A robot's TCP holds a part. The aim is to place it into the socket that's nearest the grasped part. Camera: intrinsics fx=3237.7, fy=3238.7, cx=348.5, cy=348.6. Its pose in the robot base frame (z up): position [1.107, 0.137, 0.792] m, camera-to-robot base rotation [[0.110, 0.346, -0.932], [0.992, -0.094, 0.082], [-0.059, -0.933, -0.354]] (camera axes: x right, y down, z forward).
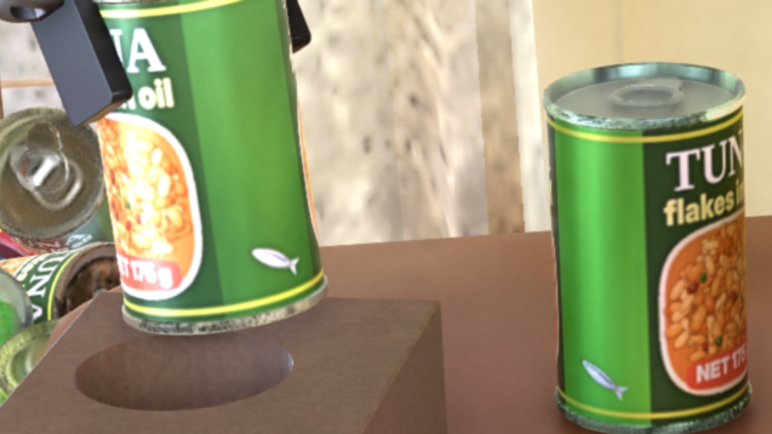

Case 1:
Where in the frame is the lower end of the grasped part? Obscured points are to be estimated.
(226, 303)
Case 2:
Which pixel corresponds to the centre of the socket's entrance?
(183, 369)
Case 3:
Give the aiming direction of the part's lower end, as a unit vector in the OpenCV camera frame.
[0.13, 0.95, 0.28]
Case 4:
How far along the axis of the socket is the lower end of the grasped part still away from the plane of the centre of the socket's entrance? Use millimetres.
4.0 mm
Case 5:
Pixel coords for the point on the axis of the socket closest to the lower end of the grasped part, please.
(181, 354)
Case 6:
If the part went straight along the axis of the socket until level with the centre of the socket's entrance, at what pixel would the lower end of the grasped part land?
(227, 318)
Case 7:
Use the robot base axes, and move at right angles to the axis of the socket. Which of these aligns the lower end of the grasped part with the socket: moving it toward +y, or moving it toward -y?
-y
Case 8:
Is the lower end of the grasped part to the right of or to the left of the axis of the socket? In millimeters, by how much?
12.2 mm right
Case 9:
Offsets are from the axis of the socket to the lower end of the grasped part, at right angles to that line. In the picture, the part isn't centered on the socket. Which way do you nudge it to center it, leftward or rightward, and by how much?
Leftward, 12.2 mm
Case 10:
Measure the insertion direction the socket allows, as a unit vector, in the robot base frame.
[0.00, 0.00, -1.00]
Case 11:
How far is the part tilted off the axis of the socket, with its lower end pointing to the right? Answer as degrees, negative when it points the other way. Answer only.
4
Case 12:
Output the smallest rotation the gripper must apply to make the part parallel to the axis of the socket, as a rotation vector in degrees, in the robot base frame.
[-4, 5, 0]
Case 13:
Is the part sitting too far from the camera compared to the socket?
Yes
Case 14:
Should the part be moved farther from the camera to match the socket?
No
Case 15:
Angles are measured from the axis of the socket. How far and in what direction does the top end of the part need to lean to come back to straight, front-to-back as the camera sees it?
4° toward the camera
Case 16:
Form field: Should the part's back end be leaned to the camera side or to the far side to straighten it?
The back end should be leaned 4° to the camera side.
